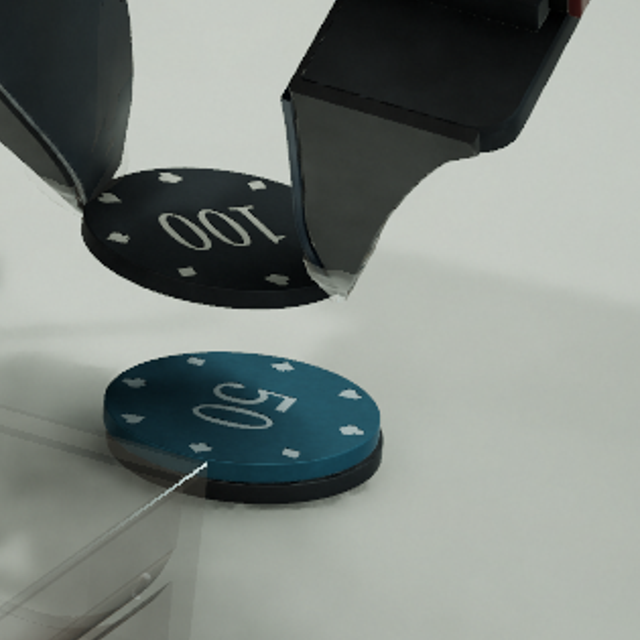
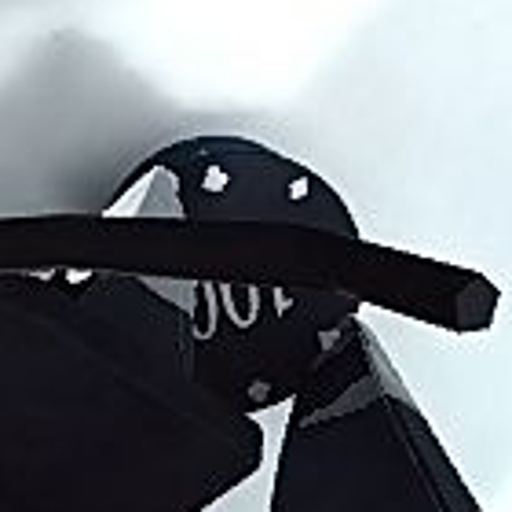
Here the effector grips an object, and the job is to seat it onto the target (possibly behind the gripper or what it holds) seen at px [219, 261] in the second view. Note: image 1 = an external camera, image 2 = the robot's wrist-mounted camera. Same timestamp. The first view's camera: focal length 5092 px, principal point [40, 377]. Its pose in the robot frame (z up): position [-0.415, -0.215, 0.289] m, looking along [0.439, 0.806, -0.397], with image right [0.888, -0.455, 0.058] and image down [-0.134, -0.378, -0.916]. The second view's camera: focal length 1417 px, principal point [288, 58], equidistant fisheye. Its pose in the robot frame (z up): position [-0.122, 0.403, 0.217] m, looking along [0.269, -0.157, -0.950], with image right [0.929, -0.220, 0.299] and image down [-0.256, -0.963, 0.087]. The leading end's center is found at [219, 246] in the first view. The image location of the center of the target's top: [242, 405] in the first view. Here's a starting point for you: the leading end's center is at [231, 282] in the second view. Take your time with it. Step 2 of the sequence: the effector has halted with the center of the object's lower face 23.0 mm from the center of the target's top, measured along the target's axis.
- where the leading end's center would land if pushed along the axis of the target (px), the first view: [207, 399]
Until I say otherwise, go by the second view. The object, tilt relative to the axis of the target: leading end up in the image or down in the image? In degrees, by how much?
4 degrees up
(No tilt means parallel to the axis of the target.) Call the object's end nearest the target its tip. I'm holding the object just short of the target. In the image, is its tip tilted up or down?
Up
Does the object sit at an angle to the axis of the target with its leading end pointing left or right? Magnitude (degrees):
3 degrees left
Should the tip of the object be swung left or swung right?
It should be swung right.
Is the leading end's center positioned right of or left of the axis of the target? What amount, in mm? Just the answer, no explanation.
4.3 mm left
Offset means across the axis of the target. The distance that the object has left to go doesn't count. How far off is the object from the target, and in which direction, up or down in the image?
2.6 mm up
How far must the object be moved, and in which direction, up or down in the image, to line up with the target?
2.6 mm down
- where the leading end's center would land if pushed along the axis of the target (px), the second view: [192, 247]
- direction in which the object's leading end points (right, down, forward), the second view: [-0.34, -0.16, 0.93]
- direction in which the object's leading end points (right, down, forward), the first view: [-0.12, 0.88, 0.45]
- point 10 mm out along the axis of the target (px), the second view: [236, 276]
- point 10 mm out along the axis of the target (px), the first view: [247, 339]
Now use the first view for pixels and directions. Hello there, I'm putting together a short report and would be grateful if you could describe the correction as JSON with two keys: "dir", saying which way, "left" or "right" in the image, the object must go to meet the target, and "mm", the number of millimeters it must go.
{"dir": "right", "mm": 4.9}
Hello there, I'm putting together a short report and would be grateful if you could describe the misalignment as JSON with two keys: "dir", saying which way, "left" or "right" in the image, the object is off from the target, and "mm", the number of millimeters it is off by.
{"dir": "left", "mm": 4.9}
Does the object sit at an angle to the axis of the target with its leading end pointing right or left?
left
